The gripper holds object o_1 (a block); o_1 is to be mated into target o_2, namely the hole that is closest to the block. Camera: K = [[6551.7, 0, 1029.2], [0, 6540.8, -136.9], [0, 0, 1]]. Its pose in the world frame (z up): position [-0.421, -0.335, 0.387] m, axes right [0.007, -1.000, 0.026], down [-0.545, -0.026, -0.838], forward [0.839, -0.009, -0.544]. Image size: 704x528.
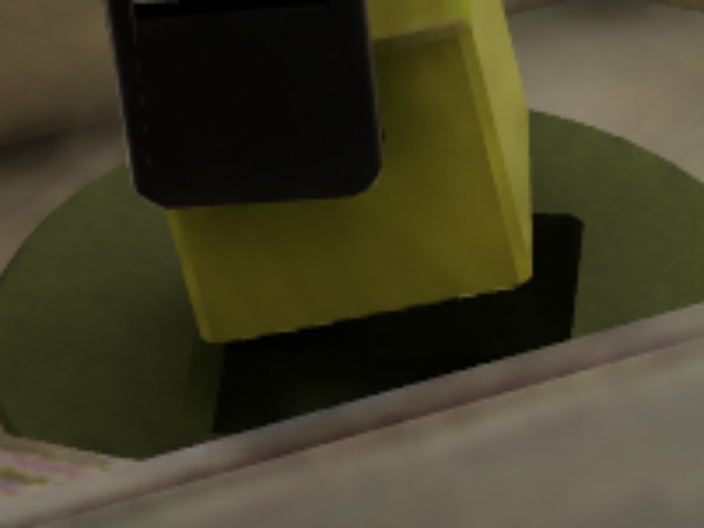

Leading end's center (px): [370, 229]
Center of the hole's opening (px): [385, 321]
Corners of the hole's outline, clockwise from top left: [219, 205], [584, 214], [560, 442], [176, 433]
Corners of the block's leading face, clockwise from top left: [212, 171], [529, 111], [535, 289], [203, 352]
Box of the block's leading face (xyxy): [203, 111, 535, 352]
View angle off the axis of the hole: 53.0 degrees
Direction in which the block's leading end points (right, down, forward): [0.17, 0.85, 0.50]
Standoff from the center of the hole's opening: 9.6 mm
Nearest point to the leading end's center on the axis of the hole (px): [382, 236]
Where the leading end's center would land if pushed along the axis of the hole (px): [373, 313]

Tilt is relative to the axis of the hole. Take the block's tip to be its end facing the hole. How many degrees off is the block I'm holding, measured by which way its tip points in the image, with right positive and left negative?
10.8°

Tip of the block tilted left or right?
Right

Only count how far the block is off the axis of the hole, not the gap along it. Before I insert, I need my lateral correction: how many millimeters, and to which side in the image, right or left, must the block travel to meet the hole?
1.1 mm, right

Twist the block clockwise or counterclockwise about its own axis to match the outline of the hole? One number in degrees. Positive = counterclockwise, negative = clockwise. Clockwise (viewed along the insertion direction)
-5.4

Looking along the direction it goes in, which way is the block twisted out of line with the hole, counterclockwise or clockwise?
It's twisted 5.4° counterclockwise out of line.

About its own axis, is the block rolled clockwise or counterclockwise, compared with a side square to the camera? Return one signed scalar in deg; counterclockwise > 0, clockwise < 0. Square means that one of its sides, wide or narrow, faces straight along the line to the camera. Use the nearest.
-8.2

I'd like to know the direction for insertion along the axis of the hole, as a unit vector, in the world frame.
[0.00, 0.00, -1.00]

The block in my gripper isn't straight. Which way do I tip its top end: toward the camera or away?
Toward the camera.

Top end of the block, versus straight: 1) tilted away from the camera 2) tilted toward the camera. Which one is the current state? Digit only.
1

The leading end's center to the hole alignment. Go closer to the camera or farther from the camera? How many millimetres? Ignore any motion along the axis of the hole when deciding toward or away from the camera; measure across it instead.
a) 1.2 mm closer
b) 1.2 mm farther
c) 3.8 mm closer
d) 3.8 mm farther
a

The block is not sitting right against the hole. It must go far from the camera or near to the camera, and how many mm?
Near to the camera, by 1.2 mm.

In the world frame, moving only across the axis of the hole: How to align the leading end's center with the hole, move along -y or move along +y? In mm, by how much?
1.2 mm -y

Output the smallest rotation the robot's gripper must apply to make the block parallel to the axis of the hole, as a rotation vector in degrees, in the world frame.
[11, -3, 0]
